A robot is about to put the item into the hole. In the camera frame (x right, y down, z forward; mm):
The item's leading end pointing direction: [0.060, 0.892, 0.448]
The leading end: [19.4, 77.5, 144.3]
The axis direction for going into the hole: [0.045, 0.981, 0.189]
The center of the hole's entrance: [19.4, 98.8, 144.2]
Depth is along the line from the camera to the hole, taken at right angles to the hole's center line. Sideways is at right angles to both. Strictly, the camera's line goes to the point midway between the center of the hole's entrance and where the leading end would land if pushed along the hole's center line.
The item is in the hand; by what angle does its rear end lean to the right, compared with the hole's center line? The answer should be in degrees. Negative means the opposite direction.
0.8

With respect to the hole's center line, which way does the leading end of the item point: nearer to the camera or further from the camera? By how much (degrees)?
Further, 15.8°

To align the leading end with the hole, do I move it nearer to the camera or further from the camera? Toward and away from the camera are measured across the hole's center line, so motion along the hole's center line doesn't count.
Nearer

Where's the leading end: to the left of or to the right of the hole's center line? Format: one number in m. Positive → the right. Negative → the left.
0.000
